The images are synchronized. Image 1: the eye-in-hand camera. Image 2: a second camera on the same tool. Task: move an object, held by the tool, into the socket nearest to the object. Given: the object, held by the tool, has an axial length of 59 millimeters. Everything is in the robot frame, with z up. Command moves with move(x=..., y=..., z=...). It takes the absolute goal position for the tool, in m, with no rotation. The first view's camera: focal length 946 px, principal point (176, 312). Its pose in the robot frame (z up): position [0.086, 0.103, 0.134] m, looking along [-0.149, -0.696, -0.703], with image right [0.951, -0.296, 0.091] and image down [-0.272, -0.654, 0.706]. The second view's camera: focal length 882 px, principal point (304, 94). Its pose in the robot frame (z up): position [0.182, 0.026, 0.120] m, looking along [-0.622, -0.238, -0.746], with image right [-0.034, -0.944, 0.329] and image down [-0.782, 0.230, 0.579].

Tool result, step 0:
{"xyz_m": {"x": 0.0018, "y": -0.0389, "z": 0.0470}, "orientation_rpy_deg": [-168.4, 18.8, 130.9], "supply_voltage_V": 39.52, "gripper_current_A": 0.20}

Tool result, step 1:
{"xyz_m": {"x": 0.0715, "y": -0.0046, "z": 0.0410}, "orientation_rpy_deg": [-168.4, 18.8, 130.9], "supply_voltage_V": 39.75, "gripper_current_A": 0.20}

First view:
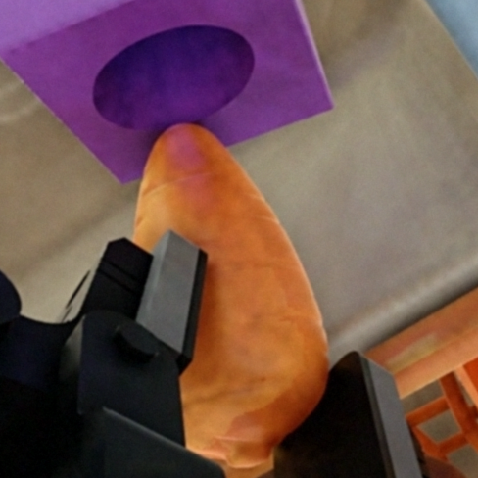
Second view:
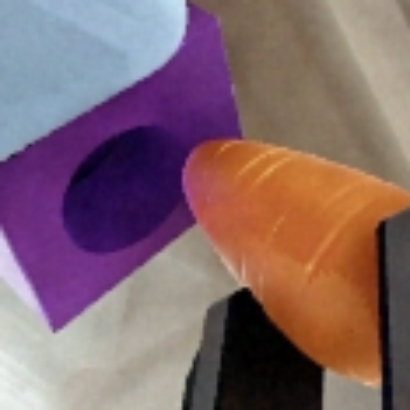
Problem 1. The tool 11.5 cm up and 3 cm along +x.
move(x=0.1015, y=-0.0046, z=0.1560)
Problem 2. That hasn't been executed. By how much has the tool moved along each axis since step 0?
{"x": 0.0697, "y": 0.0343, "z": -0.0060}
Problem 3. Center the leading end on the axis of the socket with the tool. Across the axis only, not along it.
move(x=0.0735, y=0.0079, z=0.0469)
